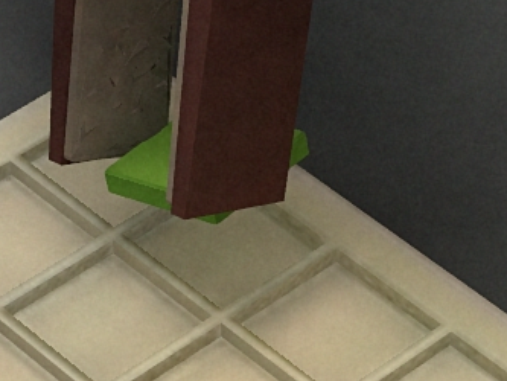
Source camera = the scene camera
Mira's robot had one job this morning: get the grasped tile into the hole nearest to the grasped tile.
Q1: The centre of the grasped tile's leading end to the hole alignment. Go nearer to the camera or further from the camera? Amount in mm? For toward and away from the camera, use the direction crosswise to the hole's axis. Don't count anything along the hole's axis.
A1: 3.1 mm further
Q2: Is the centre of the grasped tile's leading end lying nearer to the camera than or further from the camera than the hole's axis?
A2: Nearer
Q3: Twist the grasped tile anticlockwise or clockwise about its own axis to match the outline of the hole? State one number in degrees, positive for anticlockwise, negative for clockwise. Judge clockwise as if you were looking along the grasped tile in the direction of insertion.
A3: -8.6
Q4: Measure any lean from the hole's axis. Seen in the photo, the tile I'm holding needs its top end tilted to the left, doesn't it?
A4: No
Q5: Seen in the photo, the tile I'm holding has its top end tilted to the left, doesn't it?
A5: Yes
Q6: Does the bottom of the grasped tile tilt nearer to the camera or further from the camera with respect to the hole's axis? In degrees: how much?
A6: 12.3 degrees nearer
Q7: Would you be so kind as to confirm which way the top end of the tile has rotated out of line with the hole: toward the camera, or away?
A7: Away
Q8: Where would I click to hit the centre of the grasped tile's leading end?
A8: [208, 172]
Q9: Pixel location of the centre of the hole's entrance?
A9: [225, 237]
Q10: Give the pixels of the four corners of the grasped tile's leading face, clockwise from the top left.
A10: [107, 191], [201, 121], [310, 152], [216, 225]
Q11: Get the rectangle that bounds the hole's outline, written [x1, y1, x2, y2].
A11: [122, 167, 328, 311]
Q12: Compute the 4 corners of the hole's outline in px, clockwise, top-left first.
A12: [122, 233], [230, 167], [328, 241], [220, 311]
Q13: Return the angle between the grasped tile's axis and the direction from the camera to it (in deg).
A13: 59.8
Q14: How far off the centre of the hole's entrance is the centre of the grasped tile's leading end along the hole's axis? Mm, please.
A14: 19.3 mm
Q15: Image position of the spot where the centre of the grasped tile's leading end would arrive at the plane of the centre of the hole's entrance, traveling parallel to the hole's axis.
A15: [208, 249]
